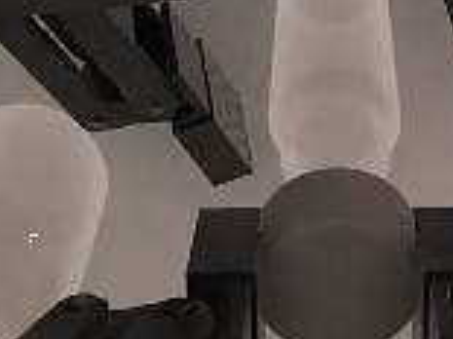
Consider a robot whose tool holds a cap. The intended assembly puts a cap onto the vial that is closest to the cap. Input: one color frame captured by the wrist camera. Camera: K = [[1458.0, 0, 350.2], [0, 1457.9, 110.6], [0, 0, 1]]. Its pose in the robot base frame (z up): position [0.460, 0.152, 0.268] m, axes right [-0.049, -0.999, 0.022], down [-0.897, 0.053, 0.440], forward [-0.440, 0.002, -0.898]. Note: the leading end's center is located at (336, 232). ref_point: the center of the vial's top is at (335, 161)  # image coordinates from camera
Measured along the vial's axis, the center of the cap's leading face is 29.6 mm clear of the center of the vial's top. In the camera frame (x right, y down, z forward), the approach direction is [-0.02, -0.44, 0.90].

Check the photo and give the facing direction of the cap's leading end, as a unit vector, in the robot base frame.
[0.08, -0.01, -1.00]
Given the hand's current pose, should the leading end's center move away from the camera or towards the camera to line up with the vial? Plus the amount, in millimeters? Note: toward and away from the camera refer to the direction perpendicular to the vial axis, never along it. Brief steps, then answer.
Leading end at (336, 232), vial at (335, 161)
Gap along the axis ≈ 29.6 mm
Pushed straight on, it lands at (333, 126)
Its miss has a component of 35.0 px towards the camera
Scale that way ≈ 6.11 px/mm
Offset = 35.0 / 6.11 = 5.7 mm
Final answer: 5.7 mm away
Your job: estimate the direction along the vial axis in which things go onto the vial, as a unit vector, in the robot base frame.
[0.00, 0.00, -1.00]
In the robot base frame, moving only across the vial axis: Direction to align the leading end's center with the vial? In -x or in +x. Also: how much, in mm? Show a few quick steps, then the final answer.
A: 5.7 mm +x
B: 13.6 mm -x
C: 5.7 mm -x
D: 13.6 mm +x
Move right ≈ 0.1 mm, along [-0.03, -1.00, 0.00]
Move away from the camera ≈ 5.7 mm, along [-1.00, 0.03, 0.00]
x: 0.1 × -0.03 + 5.7 × -1.0 = -5.7 mm
Final answer: C
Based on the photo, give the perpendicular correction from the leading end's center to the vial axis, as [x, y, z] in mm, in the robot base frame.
[-5.7, 0.1, 0.0]
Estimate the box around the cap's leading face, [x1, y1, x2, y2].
[255, 164, 416, 295]
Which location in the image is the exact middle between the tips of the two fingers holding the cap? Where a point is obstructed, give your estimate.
(336, 272)
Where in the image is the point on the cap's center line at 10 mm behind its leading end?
(336, 280)
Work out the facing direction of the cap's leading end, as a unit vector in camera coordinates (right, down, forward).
[-0.01, -0.51, 0.86]
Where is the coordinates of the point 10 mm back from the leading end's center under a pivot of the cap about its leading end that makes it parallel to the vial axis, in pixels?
(337, 275)
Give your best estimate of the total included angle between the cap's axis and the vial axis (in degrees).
5
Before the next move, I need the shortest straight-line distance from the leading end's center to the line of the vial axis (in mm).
5.7
